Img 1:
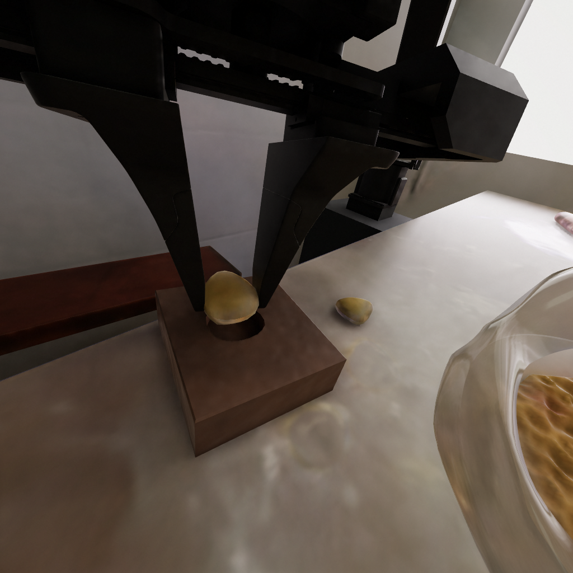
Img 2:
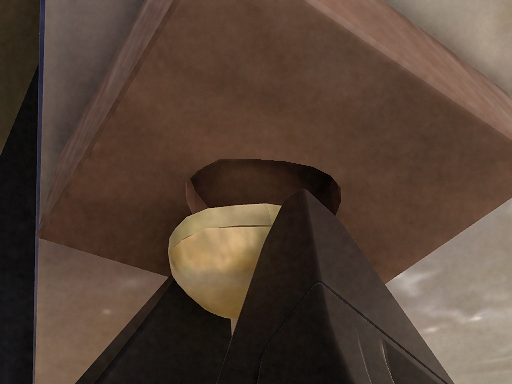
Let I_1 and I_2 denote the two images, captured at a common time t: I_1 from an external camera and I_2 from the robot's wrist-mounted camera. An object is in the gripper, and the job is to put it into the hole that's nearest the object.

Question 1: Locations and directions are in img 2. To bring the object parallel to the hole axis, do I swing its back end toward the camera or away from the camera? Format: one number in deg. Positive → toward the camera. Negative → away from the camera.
6
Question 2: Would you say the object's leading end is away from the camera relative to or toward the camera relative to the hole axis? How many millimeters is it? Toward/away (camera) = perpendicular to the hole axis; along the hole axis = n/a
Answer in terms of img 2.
0.4 mm away
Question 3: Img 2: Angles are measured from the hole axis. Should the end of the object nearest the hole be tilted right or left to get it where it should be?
right
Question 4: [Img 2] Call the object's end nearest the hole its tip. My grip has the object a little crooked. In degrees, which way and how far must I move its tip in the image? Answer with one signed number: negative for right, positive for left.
-5°
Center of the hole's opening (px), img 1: (233, 317)
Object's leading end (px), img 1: (227, 304)
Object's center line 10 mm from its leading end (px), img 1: (228, 288)
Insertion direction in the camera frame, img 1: [-0.18, 0.82, 0.54]
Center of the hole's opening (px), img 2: (260, 207)
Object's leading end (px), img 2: (242, 238)
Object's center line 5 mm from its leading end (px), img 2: (246, 262)
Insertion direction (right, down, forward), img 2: [-0.07, -0.73, 0.68]
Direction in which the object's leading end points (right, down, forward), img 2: [-0.15, -0.78, 0.61]
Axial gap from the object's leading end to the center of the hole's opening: 6.6 mm
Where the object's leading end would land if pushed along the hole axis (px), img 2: (240, 210)
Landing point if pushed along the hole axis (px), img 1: (226, 315)
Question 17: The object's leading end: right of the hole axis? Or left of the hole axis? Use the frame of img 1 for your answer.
Left
